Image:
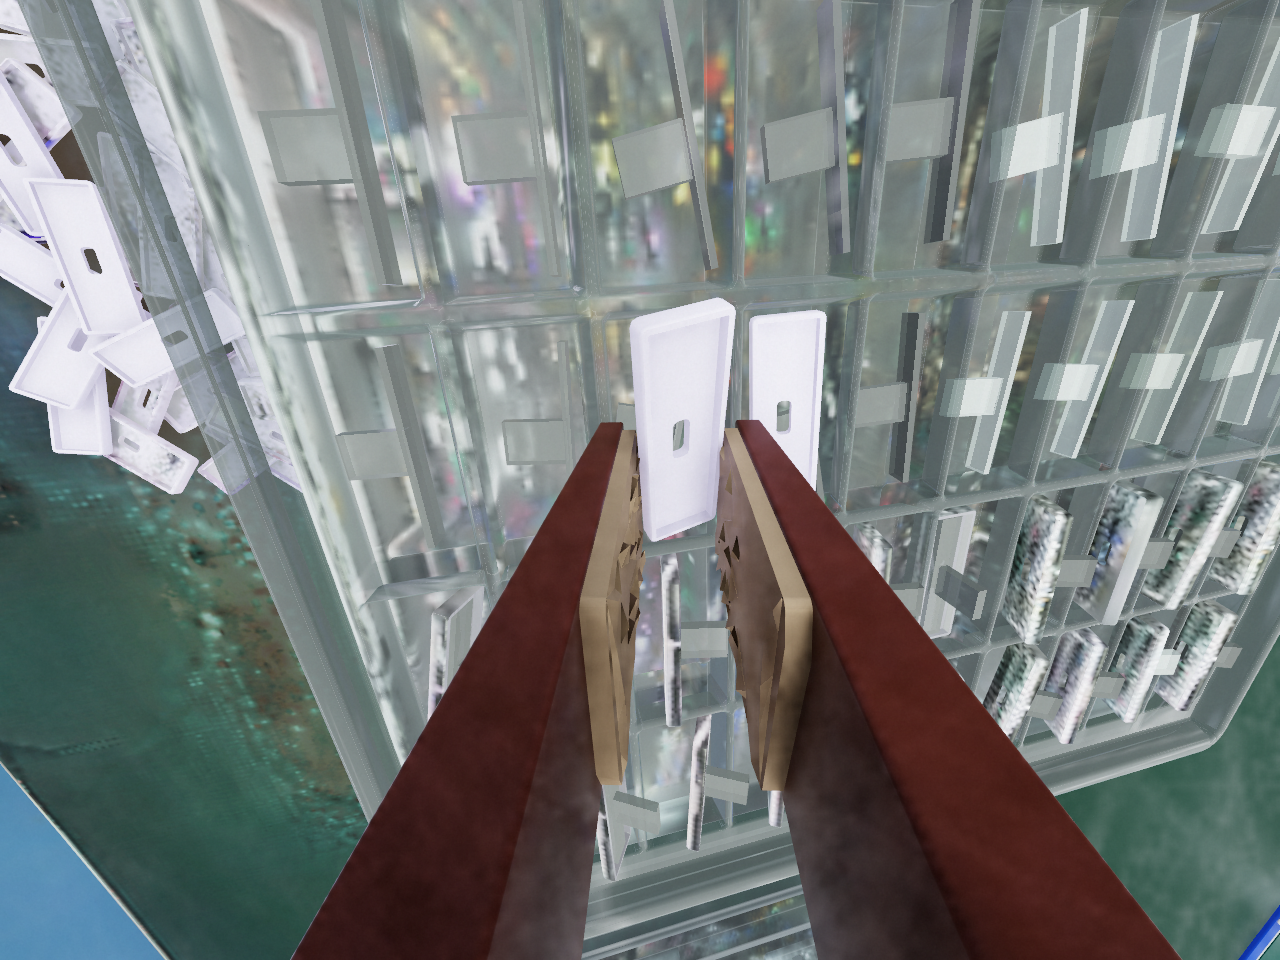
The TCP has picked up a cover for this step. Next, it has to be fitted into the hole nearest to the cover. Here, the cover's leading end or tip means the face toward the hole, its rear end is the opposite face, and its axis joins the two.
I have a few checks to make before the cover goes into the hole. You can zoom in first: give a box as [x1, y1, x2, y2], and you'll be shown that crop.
[360, 0, 930, 570]
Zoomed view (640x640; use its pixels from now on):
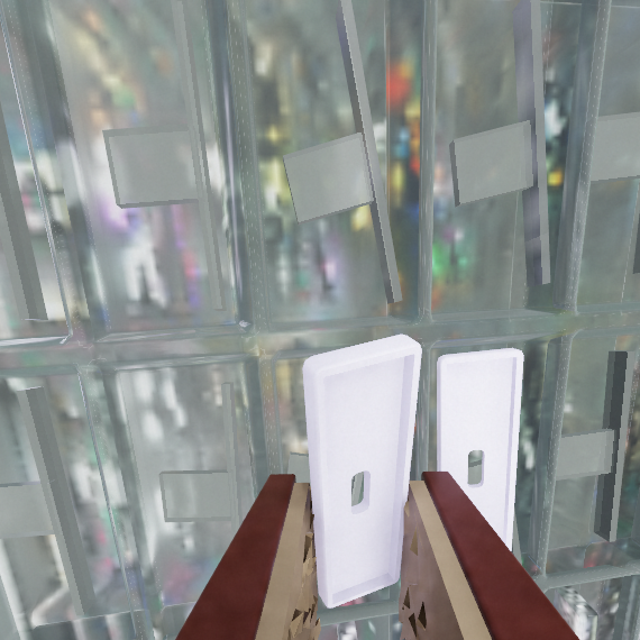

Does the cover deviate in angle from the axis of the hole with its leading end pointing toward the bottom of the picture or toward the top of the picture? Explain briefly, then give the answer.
Leading end at (354, 486)
10 mm back along its center line: (396, 535)
If it were straight, that would be at (380, 509)
The difference has a component of 29.9 px toward the bottom of the picture
At about 8.74 px/mm, that's 29.9 / 8.74 = 3.4 mm
Its rear end leans asin(3.4 / 10) = 20° that way, so its leading end points toward the top of the picture
Answer: Up

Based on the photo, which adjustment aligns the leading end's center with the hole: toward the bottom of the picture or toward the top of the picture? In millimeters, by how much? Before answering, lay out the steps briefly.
Leading end at (354, 486), hole at (352, 490)
Gap along the axis ≈ 13.2 mm
Pushed straight in, it lands at (329, 463)
Its miss has a component of 27.8 px toward the top of the picture
Scale that way ≈ 6.52 px/mm
Offset = 27.8 / 6.52 = 4.3 mm
Answer: Down, 4.3 mm

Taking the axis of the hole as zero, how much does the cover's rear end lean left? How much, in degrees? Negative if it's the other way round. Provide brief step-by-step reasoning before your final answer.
Leading end at (354, 486)
10 mm back along its center line: (396, 535)
If it were straight, that would be at (380, 509)
The difference has a component of 19.8 px right
At about 8.78 px/mm, that's 19.8 / 8.78 = 2.3 mm
Its rear end leans asin(2.3 / 10) = 13° that way, so its leading end points left
Answer: -13

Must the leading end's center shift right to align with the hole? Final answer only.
Yes

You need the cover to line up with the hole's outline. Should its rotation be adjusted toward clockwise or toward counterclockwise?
It should be adjusted toward clockwise.

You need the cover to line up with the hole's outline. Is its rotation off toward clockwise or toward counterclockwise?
It's off toward counterclockwise.
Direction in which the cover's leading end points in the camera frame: [-0.41, -0.62, 0.67]
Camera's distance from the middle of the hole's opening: 7.8 cm
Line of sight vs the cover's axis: 46°
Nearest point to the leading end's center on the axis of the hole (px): (380, 516)
